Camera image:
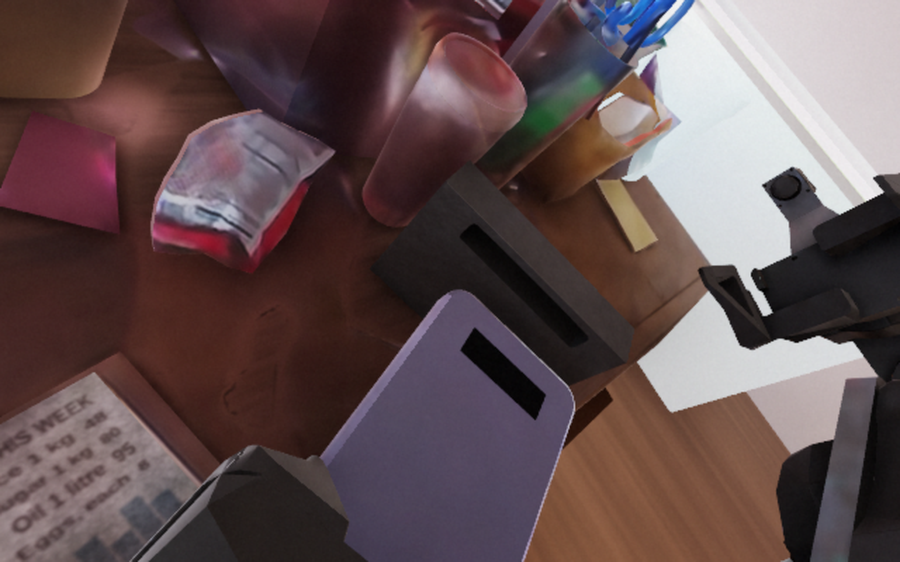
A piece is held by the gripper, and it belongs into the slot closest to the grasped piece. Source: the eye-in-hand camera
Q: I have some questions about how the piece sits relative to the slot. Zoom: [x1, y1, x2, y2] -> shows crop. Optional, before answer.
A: [240, 22, 780, 562]
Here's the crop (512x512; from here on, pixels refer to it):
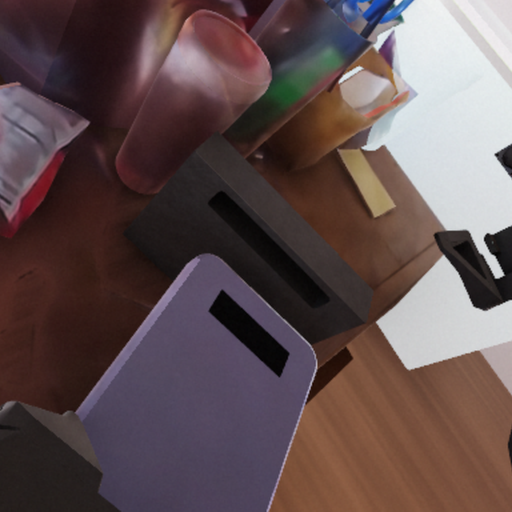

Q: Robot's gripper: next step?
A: Tilt the piece's rear end 5 deg nearer to the camera, pivoting on its leading end. Shift the piece 8 mm to the left and 9 mm nearer to the camera. Then guide it straight in.
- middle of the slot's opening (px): [269, 251]
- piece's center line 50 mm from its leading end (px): [214, 389]
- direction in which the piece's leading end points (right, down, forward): [0.46, -0.60, 0.65]
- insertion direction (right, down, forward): [0.44, -0.55, 0.71]
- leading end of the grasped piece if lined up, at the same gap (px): [250, 284]
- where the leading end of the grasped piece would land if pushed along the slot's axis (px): [277, 270]
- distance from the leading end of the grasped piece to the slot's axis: 12 mm
